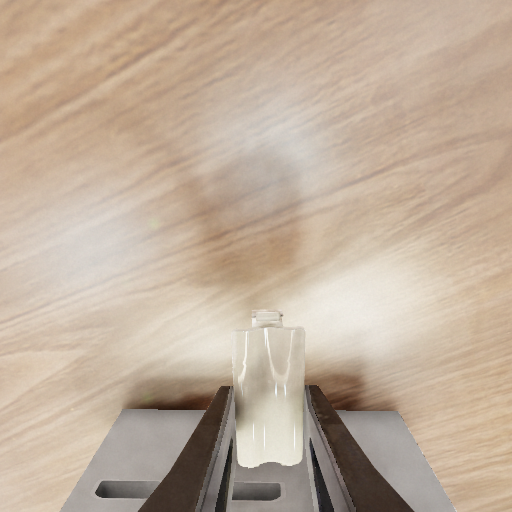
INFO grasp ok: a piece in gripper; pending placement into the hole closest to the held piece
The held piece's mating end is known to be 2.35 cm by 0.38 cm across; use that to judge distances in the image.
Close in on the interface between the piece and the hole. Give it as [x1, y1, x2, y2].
[150, 232, 430, 512]
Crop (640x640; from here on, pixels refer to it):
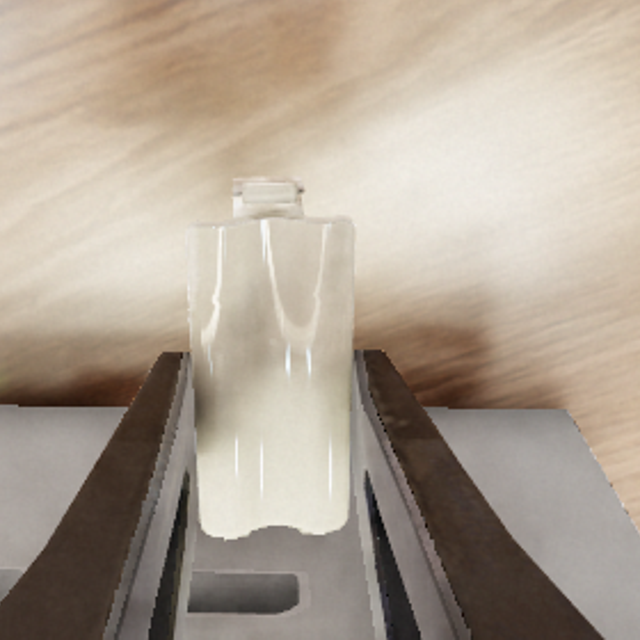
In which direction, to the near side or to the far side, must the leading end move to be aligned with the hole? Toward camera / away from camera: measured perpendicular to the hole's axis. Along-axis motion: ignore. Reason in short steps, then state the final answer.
Leading end at [274, 532], hole at [227, 592]
Gap along the axis ≈ 24.2 mm
Pushed straight in, it lands at [275, 637]
Its miss has a component of 46.6 px to the near side
Scale that way ≈ 6.48 px/mm
Offset = 46.6 / 6.48 = 7.2 mm
Final answer: Far side
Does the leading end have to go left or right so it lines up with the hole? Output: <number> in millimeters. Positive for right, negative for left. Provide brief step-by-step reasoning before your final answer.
Leading end at [274, 532], hole at [227, 592]
Gap along the axis ≈ 24.2 mm
Pushed straight in, it lands at [275, 637]
Its miss has a component of 47.2 px right
Scale that way ≈ 5.63 px/mm
Offset = 47.2 / 5.63 = 8.4 mm
Final answer: -8.4
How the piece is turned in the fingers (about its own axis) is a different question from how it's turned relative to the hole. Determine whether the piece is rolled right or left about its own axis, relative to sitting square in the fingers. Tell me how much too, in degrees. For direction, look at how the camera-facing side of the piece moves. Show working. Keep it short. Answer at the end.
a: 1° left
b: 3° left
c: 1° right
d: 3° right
Across its leading end, its midline runs from [223, 535] to [324, 529]
Square in the fingers, that would run from [224, 532] to [325, 532]
So it's rolled about 3° right
Final answer: d
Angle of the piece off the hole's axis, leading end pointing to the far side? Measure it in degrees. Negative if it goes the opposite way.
-1
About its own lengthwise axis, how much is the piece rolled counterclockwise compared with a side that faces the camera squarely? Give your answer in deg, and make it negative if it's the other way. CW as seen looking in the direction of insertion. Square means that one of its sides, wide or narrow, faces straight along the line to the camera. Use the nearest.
4
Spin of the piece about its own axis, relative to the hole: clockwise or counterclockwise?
Counterclockwise
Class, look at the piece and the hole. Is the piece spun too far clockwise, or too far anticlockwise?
anticlockwise
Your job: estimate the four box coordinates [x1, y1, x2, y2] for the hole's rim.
[154, 571, 299, 614]
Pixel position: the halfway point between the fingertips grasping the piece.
[272, 389]
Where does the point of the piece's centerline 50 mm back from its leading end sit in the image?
[270, 259]
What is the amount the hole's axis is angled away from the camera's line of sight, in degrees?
33°
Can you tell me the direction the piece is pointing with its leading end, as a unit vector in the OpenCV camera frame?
[0.02, 0.97, 0.26]
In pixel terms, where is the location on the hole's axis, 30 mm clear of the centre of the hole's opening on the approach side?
[222, 465]
